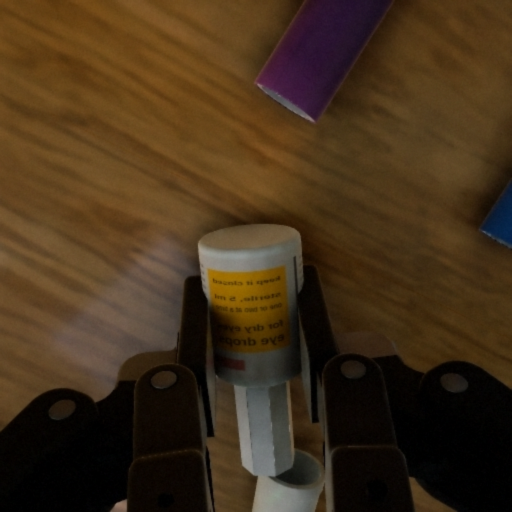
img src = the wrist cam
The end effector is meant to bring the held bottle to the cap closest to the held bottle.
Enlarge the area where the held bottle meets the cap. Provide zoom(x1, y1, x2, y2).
zoom(150, 272, 390, 512)
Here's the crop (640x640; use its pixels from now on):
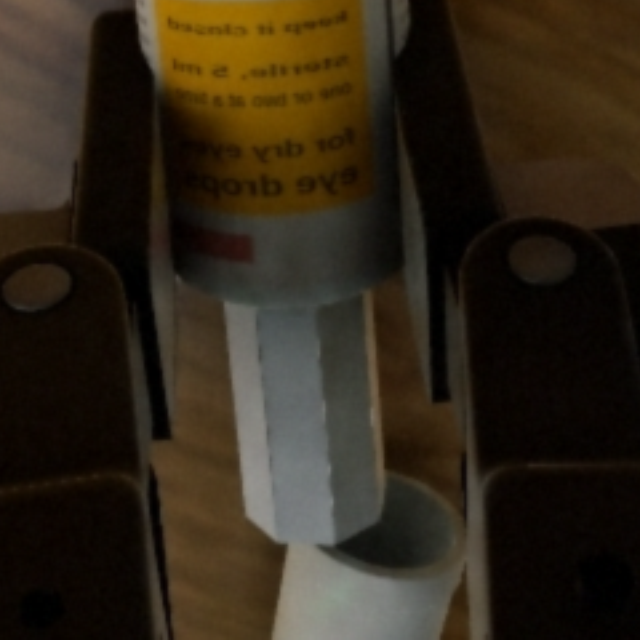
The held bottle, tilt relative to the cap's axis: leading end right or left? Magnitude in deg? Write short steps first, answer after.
Leading end at [316, 500]
50 mm back along its center line: [277, 52]
If it were straight, that would be at [414, 54]
The difference has a component of 132.6 px left
At about 10.46 px/mm, that's 132.6 / 10.46 = 12.7 mm
Its back end leans asin(12.7 / 50) = 15° that way, so its leading end points right
So: Right, 15°
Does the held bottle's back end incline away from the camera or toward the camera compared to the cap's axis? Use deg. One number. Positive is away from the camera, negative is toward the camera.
-4
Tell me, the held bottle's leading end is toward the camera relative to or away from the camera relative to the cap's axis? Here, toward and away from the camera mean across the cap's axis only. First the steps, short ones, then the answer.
Leading end at [316, 500], cap at [381, 518]
Gap along the axis ≈ 4.5 mm
Pushed straight in, it lands at [308, 536]
Its miss has a component of 36.6 px toward the camera
Scale that way ≈ 5.61 px/mm
Offset = 36.6 / 5.61 = 6.5 mm
So: Toward
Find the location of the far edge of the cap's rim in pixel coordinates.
[389, 476]
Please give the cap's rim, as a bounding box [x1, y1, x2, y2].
[307, 473, 455, 568]
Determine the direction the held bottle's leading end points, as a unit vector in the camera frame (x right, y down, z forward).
[0.08, 0.95, 0.29]
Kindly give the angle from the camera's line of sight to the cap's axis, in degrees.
56°
